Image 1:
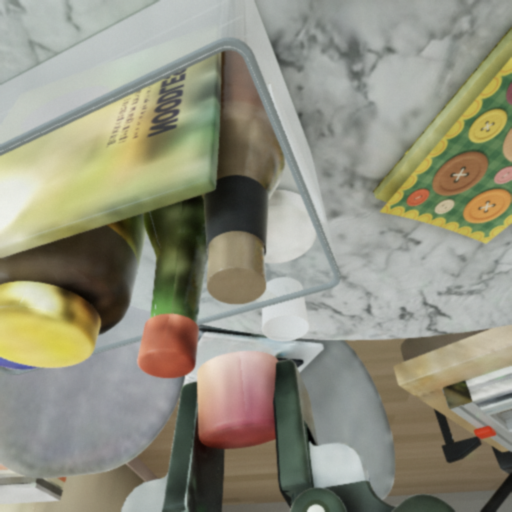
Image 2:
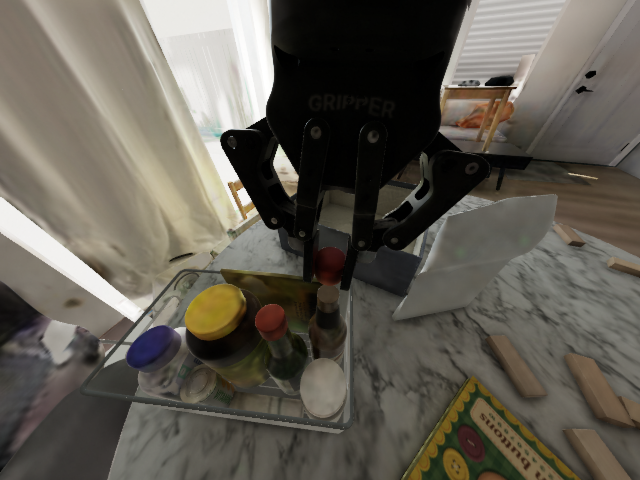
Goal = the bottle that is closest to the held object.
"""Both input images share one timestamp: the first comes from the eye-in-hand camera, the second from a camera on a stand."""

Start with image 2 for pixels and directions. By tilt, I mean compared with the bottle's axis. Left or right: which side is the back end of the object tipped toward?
Right

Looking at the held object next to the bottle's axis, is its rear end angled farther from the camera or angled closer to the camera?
Closer

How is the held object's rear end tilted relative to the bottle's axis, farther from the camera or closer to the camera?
Closer
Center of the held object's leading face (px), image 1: (238, 369)
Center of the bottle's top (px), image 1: (236, 287)
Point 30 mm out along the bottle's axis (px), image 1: (236, 364)
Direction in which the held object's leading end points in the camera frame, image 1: [-0.14, -0.78, 0.61]
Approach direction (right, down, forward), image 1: [-0.03, -0.73, 0.68]
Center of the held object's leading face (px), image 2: (329, 272)
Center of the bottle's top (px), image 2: (328, 293)
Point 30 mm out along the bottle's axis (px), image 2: (328, 273)
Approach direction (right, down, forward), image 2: [0.02, 0.75, 0.66]
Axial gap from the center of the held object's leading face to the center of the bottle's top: 31.8 mm
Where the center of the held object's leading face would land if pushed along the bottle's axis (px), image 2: (329, 293)
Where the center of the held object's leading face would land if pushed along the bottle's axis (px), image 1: (238, 286)
